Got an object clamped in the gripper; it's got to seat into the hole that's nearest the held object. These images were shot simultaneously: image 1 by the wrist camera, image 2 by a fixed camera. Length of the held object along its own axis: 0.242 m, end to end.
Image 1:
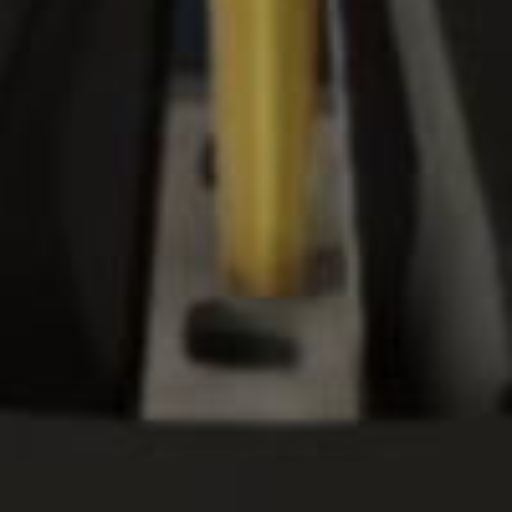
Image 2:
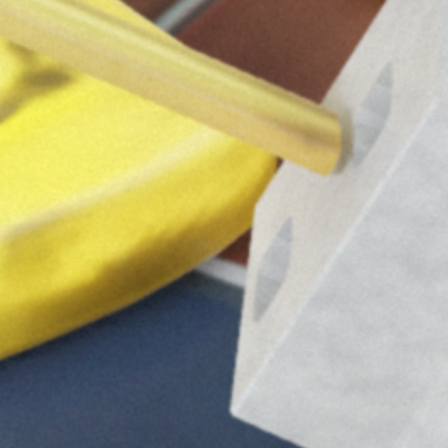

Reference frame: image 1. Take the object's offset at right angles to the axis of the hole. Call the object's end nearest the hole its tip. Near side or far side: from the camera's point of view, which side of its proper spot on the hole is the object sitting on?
Far side
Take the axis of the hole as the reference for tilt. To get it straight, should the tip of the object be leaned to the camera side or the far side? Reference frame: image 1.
Lean it 3° to the camera side.
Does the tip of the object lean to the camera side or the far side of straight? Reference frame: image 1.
It leans to the far side, by 3°.
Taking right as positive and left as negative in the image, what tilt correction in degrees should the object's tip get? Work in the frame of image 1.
-6°
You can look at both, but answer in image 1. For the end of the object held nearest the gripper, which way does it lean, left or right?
left
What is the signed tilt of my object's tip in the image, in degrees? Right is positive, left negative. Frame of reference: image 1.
6°
